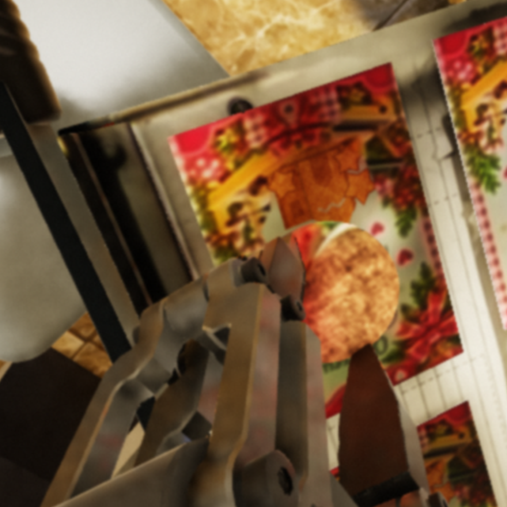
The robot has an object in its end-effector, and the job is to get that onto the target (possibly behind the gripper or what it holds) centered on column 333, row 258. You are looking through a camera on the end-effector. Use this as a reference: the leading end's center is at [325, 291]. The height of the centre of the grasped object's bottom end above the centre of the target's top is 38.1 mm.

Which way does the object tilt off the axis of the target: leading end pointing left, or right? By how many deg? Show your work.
Leading end at [325, 291]
10 mm back along its center line: [330, 302]
If it were straight, that would be at [334, 301]
The difference has a component of 3.6 px left
At about 2.78 px/mm, that's 3.6 / 2.78 = 1.3 mm
Its tail end leans asin(1.3 / 10) = 7° that way, so its leading end points right
Final answer: 7° right
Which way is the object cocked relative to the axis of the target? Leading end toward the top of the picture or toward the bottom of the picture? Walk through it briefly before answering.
Leading end at [325, 291]
10 mm back along its center line: [330, 302]
If it were straight, that would be at [334, 301]
The difference has a component of 1.2 px toward the bottom of the picture
At about 2.77 px/mm, that's 1.2 / 2.77 = 0.4 mm
Its tail end leans asin(0.4 / 10) = 2° that way, so its leading end points toward the top of the picture
Final answer: up
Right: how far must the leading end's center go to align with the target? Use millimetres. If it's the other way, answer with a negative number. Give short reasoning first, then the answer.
Leading end at [325, 291], target at [333, 258]
Gap along the axis ≈ 38.1 mm
Pushed straight on, it lands at [300, 261]
Its miss has a component of 33.6 px left
Scale that way ≈ 2.17 px/mm
Offset = 33.6 / 2.17 = 15.5 mm
Final answer: 15.5
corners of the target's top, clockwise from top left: [164, 133], [391, 61], [465, 355], [279, 443]
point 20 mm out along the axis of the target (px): [348, 272]
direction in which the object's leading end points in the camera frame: [-0.13, -0.20, 0.97]
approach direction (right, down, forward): [-0.26, -0.15, 0.95]
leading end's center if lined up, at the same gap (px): [365, 286]
